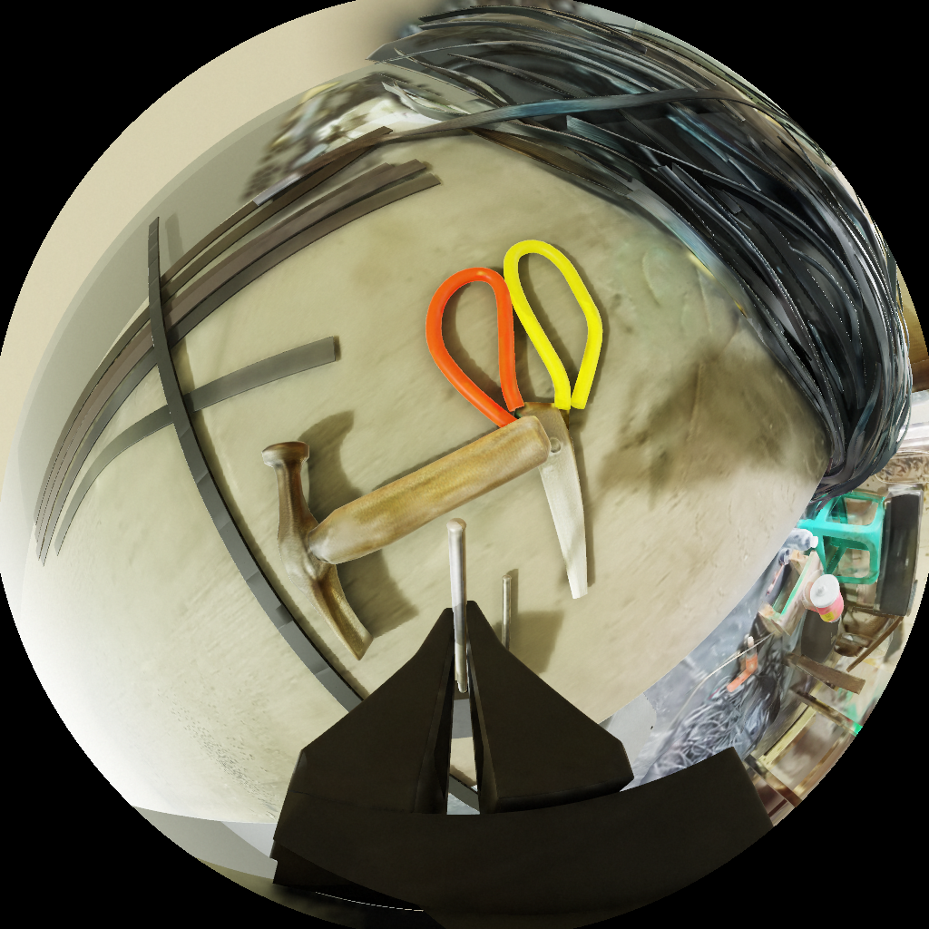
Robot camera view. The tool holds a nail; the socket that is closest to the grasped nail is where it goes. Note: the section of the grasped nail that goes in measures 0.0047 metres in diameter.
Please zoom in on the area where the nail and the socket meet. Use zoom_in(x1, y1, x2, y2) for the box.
zoom_in(390, 620, 510, 740)
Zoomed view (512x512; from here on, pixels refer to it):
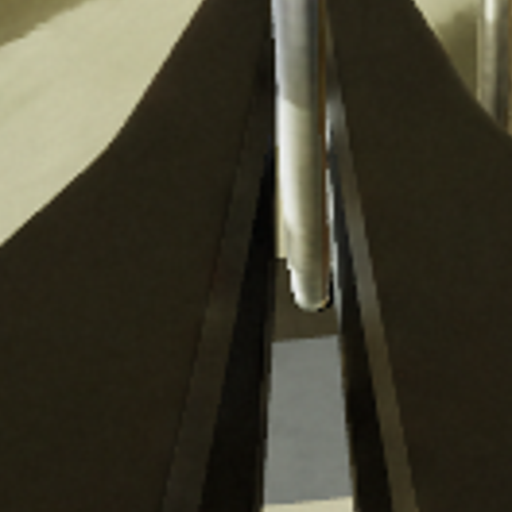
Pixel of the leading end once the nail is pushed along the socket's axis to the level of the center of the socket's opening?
[313, 354]
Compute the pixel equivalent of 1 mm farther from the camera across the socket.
6.0
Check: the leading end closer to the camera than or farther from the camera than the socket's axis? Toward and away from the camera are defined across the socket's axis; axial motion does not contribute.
closer
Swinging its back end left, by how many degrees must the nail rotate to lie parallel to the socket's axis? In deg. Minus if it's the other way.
0
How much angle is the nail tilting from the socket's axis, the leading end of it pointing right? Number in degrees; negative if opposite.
0
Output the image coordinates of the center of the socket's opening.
[314, 294]
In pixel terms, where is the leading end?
[311, 296]
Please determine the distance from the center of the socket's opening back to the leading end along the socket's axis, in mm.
10.6
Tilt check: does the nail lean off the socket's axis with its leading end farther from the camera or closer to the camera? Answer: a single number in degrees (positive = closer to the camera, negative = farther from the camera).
-15
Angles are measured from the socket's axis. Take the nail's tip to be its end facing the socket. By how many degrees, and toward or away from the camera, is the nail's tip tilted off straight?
15 degrees, away from the camera.
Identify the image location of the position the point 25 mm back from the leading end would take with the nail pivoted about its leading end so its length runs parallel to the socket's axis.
[307, 135]
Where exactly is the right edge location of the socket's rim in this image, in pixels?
[338, 293]
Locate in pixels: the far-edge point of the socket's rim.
[313, 278]
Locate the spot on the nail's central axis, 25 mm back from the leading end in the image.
[306, 185]
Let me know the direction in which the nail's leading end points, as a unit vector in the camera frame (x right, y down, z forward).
[0.02, 0.91, 0.42]
